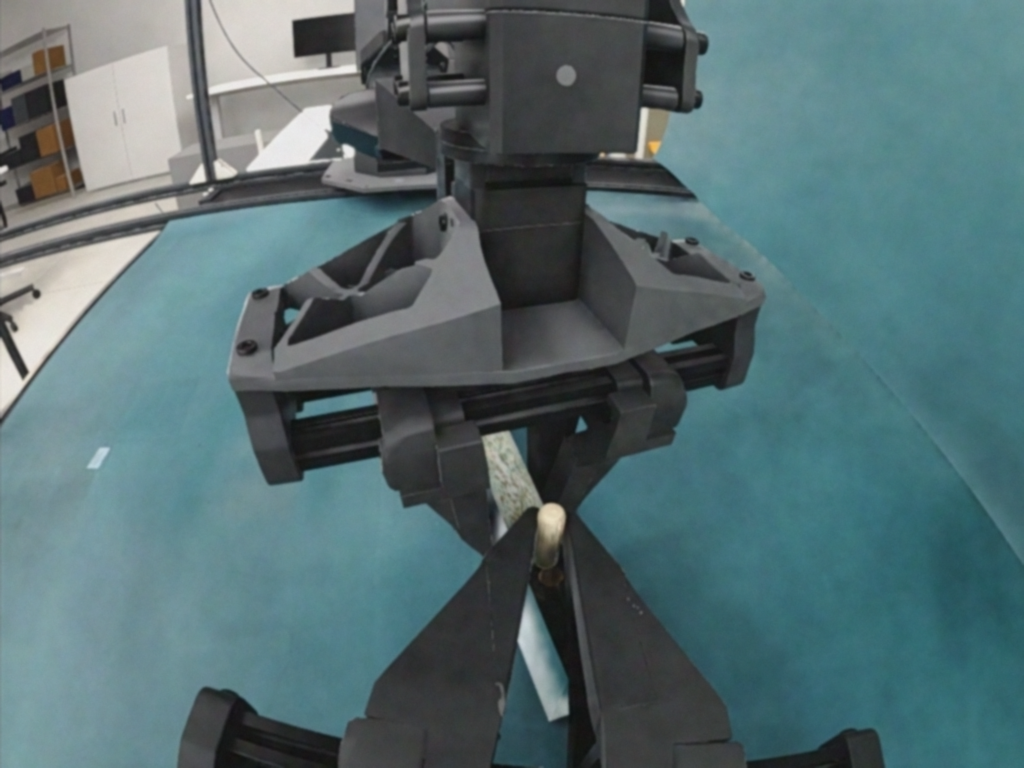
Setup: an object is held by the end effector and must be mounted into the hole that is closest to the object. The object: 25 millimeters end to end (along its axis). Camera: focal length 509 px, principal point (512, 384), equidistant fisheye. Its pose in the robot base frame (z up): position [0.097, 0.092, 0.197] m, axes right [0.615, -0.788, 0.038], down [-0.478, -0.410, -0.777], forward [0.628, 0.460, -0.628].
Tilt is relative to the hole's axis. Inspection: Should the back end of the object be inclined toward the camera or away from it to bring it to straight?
The back end should be inclined 6° toward the camera.
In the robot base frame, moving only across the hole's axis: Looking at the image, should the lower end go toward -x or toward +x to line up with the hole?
-x
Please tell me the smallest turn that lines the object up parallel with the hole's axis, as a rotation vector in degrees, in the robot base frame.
[3, -5, 0]
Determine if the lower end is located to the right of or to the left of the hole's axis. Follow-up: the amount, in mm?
left, 2.9 mm
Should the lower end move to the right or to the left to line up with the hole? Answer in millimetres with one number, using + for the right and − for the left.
+2.9
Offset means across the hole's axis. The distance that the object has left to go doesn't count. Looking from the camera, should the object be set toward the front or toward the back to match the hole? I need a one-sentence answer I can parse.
It should be set toward the front.
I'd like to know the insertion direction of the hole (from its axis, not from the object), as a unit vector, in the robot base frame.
[0.00, 0.00, -1.00]
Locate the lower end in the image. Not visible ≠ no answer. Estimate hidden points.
(544, 561)
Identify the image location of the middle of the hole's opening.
(551, 575)
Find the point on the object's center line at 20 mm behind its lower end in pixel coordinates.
(551, 521)
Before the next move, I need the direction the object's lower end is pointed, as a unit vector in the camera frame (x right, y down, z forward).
[-0.05, 0.83, 0.55]
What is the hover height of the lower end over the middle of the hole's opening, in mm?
1.5 mm
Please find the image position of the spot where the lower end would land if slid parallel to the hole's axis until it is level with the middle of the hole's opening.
(544, 563)
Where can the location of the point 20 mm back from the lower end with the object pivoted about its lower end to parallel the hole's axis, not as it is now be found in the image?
(550, 526)
